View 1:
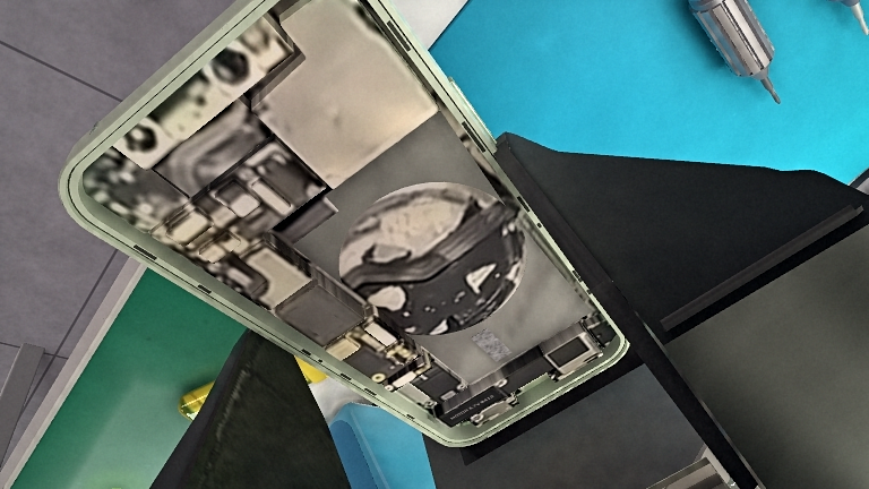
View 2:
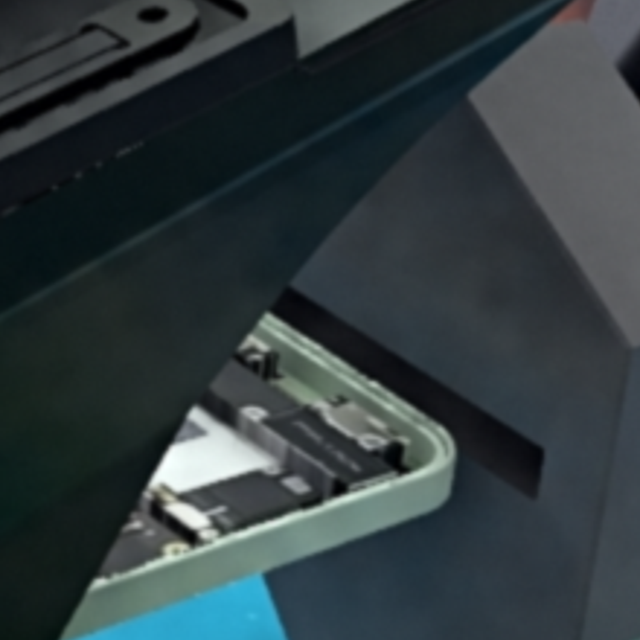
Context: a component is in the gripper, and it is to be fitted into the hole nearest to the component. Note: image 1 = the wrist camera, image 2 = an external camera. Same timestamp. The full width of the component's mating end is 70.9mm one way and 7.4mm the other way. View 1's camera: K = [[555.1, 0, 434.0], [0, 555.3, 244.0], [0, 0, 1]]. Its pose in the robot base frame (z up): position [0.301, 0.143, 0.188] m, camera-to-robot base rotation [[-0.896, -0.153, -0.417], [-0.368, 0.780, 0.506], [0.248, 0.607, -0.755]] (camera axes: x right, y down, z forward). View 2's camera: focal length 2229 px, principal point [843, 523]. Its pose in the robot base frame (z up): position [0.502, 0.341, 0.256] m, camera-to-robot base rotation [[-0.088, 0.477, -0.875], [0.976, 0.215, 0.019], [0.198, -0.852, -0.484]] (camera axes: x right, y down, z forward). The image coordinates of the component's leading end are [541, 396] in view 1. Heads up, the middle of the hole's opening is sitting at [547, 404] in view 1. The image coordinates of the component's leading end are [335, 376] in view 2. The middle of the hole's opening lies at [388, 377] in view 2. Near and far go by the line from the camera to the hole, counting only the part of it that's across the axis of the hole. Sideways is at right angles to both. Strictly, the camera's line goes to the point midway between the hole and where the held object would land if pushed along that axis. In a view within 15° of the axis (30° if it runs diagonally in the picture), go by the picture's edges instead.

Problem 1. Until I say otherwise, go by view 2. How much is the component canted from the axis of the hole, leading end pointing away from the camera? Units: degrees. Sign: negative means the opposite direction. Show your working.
If it were straight, the component would be seen about 54° from end-on
It's seen about 53° from end-on
Its tail end leans 54 - 53 = 1° toward the camera, so its leading end points away from the camera
=> 1
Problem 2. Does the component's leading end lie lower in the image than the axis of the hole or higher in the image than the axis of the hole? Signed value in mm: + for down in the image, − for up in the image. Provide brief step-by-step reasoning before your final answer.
Leading end at [335, 376], hole at [388, 377]
Gap along the axis ≈ 10.2 mm
Pushed straight in, it lands at [384, 362]
Its miss has a component of 15.2 px up in the image
Scale that way ≈ 6.14 px/mm
Offset = 15.2 / 6.14 = 2.5 mm
=> -2.5
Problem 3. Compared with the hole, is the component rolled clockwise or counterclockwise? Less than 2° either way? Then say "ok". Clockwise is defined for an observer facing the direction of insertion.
ok
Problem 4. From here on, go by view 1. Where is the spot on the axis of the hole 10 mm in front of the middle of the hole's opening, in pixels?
[535, 393]
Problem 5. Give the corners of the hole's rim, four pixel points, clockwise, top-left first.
[457, 442], [632, 340], [647, 361], [465, 466]
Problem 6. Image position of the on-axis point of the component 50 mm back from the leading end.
[465, 327]
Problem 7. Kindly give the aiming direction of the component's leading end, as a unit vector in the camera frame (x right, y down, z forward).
[0.54, 0.55, 0.63]
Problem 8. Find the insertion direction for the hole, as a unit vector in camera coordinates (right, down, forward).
[0.53, 0.57, 0.63]
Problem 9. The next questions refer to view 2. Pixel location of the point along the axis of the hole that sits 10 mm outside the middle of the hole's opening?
[339, 390]
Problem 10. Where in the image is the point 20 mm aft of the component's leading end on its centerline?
[233, 404]
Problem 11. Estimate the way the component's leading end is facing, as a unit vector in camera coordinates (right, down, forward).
[0.61, -0.27, 0.74]
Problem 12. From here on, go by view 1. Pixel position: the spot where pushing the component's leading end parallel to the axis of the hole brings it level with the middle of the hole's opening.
[553, 407]
